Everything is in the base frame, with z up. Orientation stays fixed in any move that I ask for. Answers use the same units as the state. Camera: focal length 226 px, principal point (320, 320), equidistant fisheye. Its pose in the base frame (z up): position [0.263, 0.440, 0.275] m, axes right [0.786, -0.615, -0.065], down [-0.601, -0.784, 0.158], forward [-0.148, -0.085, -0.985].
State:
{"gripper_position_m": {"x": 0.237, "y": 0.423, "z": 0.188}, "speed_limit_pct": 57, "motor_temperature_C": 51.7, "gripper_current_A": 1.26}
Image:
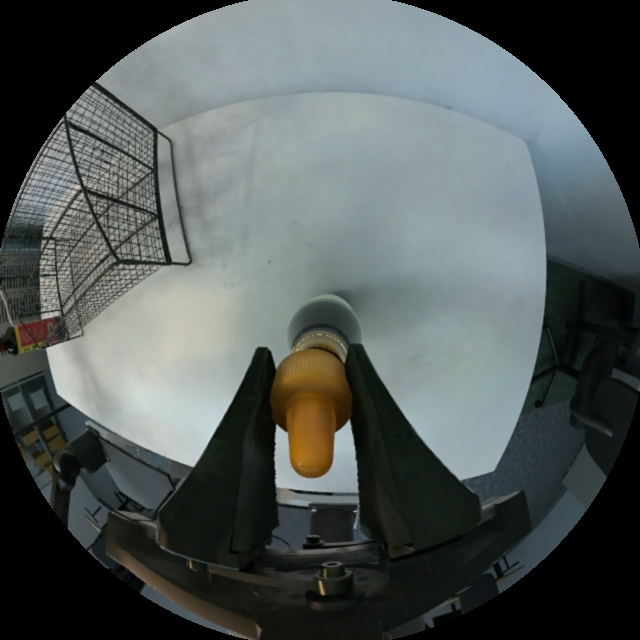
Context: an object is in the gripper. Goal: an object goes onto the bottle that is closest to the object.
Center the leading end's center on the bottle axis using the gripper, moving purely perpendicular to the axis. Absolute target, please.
{"x": 0.240, "y": 0.423, "z": 0.188}
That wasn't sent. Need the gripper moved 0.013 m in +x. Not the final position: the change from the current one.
{"x": 0.013, "y": 0.000, "z": 0.000}
